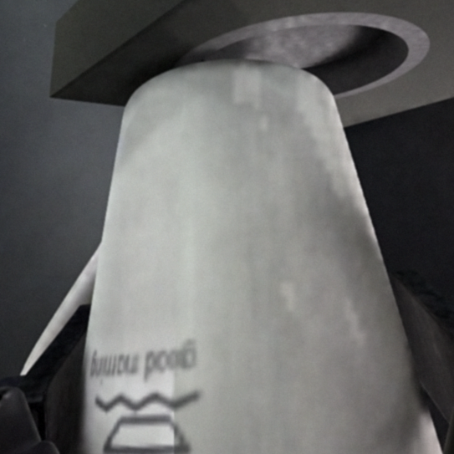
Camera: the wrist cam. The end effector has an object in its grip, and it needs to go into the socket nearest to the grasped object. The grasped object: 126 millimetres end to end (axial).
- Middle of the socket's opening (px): [298, 73]
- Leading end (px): [231, 111]
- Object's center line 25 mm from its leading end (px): [236, 184]
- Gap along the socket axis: 9 mm
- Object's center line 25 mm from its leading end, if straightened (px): [238, 187]
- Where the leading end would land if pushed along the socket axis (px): [228, 86]
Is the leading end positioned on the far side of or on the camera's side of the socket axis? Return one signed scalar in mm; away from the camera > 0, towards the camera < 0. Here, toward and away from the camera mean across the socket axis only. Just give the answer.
5
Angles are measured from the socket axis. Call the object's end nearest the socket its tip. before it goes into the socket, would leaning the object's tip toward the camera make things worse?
no
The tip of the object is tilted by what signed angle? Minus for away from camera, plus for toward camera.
-11.1°
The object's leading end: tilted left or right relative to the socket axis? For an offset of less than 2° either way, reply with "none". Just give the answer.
none
